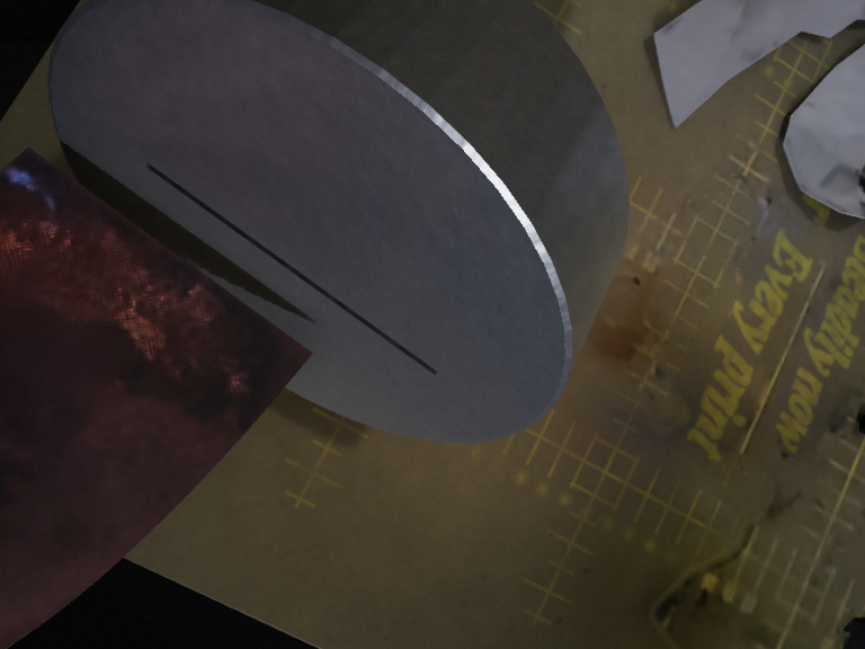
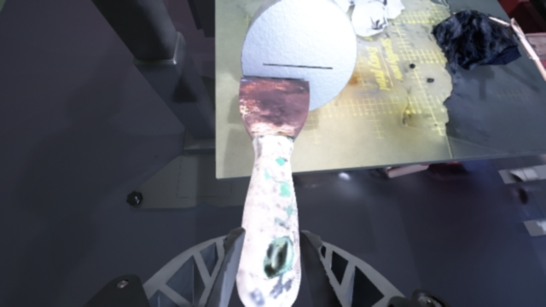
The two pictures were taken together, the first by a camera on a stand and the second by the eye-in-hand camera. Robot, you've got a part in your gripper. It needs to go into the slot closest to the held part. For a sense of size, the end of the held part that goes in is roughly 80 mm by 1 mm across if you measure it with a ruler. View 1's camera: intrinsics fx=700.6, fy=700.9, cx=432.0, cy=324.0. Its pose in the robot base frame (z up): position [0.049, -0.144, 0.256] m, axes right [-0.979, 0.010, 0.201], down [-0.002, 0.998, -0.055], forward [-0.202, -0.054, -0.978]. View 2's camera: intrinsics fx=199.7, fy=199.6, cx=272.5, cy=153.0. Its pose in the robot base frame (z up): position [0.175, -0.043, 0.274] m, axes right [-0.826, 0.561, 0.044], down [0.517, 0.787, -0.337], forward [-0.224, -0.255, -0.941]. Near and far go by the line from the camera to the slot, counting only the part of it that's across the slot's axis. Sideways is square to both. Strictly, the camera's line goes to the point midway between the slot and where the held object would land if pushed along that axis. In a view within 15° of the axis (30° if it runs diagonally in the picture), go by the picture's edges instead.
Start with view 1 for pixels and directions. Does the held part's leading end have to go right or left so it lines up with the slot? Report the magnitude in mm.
23 mm right
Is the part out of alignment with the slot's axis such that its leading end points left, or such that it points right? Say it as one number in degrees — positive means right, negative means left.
0.7
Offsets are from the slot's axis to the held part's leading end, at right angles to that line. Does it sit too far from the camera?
Yes.
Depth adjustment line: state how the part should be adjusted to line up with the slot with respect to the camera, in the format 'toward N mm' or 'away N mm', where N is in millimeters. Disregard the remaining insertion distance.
toward 17 mm
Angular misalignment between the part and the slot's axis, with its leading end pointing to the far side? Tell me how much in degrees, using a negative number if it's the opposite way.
-0.7
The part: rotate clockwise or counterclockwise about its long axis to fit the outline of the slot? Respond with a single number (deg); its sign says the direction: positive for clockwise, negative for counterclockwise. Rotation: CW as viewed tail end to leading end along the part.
0.4
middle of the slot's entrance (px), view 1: (296, 272)
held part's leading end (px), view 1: (175, 253)
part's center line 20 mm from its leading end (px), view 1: (116, 313)
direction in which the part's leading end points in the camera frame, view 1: [0.45, -0.72, 0.52]
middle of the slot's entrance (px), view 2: (298, 66)
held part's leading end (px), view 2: (275, 79)
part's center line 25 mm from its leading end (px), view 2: (274, 90)
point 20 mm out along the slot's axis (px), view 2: (299, 74)
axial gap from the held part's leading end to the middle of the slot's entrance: 7 mm
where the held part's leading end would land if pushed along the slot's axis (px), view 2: (275, 76)
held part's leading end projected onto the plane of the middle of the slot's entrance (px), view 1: (194, 233)
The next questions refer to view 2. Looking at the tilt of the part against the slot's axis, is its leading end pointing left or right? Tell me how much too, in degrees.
0.9° right
